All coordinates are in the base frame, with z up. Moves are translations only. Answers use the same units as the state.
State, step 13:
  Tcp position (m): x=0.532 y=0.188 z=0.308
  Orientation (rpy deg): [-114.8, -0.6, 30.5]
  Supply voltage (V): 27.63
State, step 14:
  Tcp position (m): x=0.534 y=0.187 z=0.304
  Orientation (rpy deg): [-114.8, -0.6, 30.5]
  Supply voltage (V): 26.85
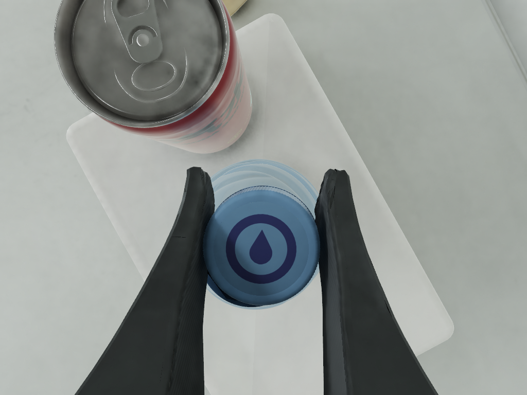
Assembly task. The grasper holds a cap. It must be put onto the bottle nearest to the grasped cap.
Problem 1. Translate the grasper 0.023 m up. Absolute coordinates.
x=0.534 y=0.187 z=0.327

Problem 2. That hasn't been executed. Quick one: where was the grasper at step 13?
x=0.532 y=0.188 z=0.308
